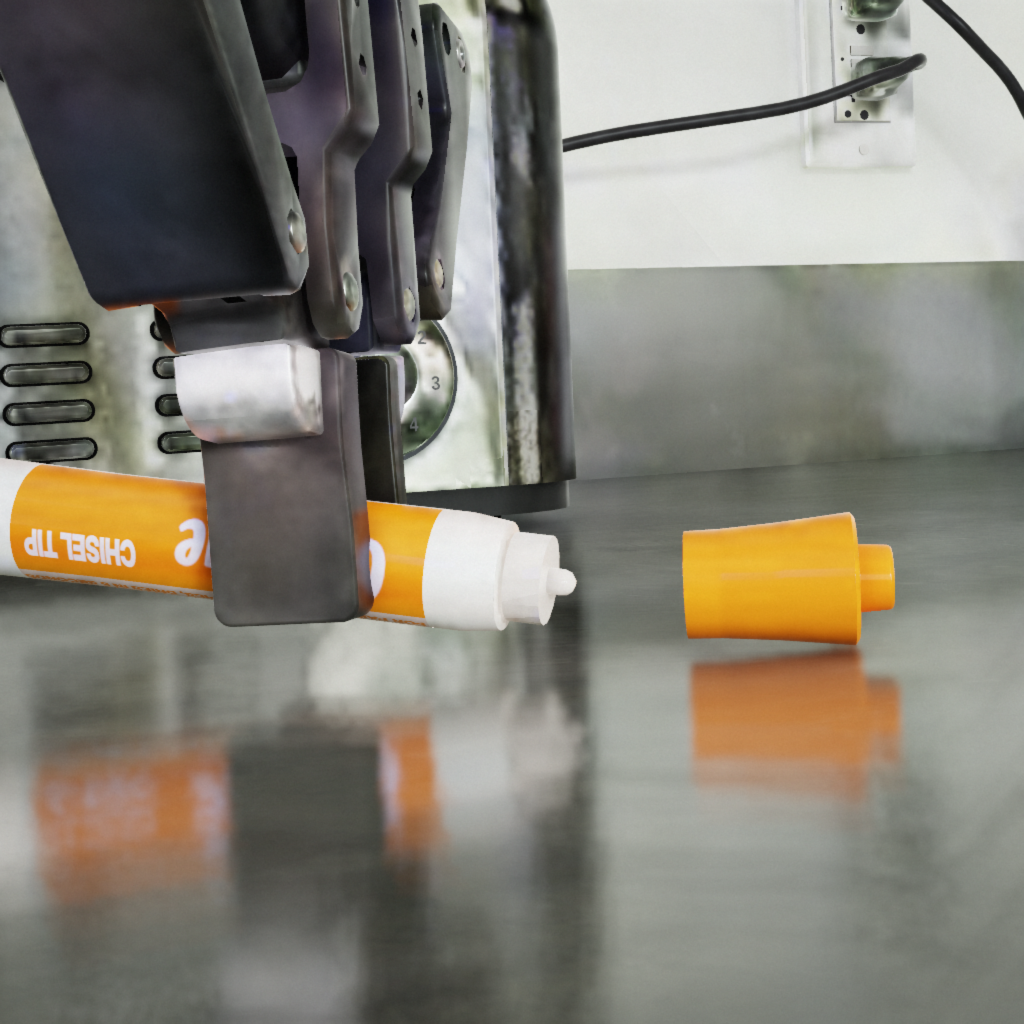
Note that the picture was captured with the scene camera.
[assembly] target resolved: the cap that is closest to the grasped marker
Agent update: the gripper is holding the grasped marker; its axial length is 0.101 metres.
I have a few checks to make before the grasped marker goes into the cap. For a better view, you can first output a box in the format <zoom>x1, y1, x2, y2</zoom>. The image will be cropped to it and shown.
<zoom>320, 370, 750, 800</zoom>
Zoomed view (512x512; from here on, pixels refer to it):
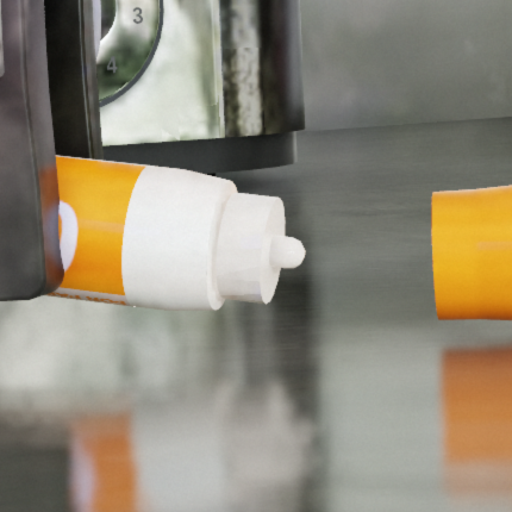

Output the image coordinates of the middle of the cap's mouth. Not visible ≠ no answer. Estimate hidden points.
[436, 255]

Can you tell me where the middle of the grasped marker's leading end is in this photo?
[304, 254]

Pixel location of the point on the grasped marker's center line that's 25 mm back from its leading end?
[103, 231]

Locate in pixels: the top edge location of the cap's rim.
[433, 197]

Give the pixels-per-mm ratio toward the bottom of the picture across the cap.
8.3

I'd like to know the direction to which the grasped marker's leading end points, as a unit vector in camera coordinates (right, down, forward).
[0.97, 0.10, -0.23]

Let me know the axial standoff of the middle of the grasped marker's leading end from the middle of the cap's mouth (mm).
15 mm

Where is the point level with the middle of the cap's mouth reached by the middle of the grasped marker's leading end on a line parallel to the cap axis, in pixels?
[432, 249]

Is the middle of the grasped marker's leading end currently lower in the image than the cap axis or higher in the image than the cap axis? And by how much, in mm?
Higher, 1 mm

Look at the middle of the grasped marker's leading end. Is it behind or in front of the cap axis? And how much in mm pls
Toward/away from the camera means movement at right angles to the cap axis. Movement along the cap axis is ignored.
Hard to tell from this view: somewhere between 14 mm in front and 3 mm in front. I'd look again from closer, or from another side.

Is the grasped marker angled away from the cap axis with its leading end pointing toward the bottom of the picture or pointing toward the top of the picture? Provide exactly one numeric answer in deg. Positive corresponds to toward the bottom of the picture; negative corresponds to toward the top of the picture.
8.8

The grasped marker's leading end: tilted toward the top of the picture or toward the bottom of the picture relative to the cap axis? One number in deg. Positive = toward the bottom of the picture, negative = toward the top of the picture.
8.8

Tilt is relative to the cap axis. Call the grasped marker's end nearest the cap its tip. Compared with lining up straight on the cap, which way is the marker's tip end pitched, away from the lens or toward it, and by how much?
Toward the lens, 3.7°

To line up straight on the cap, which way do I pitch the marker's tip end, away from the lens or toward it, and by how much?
Away from the lens, 3.7°
